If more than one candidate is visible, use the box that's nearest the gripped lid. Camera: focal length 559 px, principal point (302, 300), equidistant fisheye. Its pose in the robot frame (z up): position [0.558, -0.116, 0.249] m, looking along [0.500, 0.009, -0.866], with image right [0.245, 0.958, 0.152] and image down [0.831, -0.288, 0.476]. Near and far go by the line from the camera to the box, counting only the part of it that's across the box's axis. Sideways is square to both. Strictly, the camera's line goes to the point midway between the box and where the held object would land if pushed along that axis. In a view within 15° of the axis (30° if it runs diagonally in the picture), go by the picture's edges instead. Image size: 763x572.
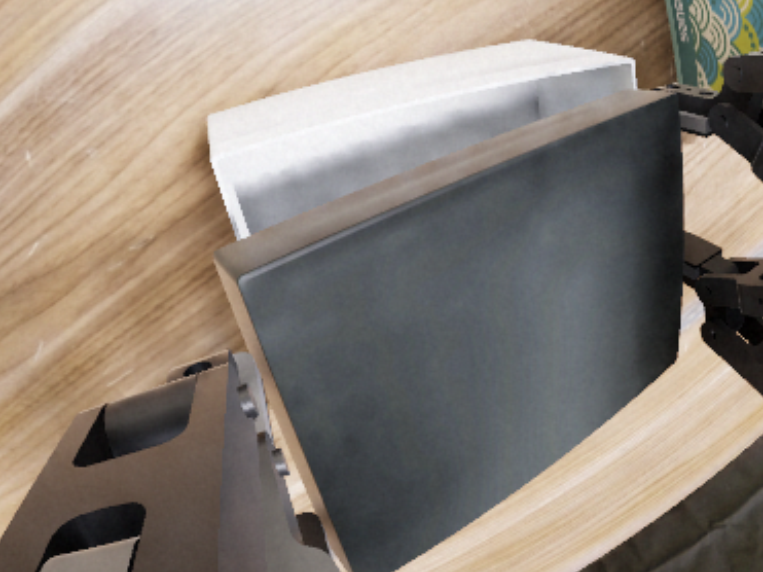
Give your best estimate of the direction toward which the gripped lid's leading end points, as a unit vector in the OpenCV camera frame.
[-0.39, -0.31, 0.87]

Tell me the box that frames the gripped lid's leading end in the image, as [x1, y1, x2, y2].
[208, 87, 640, 549]

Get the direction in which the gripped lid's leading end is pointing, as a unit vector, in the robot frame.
[0.08, -0.27, -0.96]

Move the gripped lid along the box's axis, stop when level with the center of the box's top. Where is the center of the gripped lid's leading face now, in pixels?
(464, 272)

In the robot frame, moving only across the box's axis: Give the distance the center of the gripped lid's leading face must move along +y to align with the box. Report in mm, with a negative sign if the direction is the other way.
3.3

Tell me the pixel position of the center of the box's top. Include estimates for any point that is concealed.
(469, 241)

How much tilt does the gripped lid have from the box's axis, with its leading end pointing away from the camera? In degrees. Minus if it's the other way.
-5

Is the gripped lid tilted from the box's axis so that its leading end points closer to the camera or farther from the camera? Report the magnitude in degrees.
Closer, 5 deg

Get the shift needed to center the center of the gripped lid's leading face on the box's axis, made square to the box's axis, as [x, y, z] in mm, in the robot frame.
[-11.9, 3.3, 0.0]

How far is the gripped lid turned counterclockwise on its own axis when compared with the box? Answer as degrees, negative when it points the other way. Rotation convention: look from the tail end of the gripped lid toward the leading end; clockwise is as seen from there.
1

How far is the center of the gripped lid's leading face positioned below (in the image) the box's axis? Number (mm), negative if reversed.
9.2

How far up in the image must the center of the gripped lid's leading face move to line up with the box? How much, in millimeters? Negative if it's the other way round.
9.2

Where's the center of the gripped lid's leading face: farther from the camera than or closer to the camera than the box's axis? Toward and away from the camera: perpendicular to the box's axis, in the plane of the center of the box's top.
Farther

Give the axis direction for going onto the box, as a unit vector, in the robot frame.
[0.00, 0.00, -1.00]

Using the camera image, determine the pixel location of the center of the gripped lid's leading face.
(500, 312)

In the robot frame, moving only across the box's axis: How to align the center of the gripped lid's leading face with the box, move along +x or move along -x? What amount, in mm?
-x, 11.9 mm

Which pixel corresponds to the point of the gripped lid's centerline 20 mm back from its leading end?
(543, 334)

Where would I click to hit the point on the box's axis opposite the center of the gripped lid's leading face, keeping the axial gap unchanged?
(507, 278)
